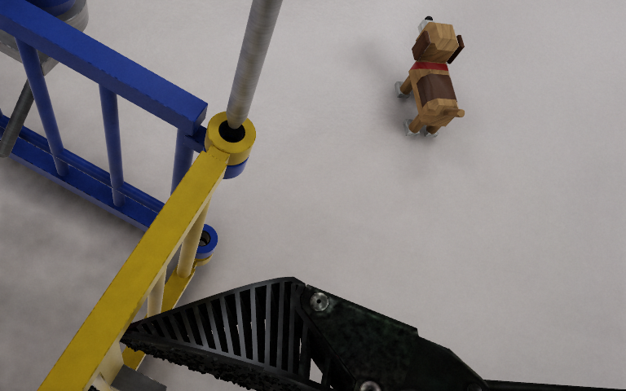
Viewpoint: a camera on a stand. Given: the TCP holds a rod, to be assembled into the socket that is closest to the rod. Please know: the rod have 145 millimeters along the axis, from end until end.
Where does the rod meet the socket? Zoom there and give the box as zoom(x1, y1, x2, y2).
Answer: zoom(180, 40, 290, 150)
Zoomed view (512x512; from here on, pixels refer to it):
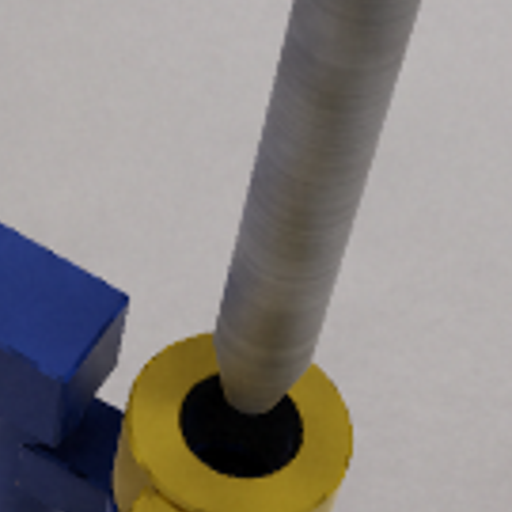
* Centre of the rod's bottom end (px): (251, 390)
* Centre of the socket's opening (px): (241, 424)
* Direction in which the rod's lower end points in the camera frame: [-0.28, 0.44, 0.85]
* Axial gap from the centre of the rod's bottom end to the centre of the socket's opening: 1.4 mm
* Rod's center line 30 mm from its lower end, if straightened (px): (341, 70)
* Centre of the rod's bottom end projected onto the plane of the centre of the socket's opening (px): (247, 403)

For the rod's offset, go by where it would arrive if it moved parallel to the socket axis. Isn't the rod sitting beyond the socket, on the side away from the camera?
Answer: Yes

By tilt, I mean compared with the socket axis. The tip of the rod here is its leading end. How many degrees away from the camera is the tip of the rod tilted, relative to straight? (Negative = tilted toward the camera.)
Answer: -2°

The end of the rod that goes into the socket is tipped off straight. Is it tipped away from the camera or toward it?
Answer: toward
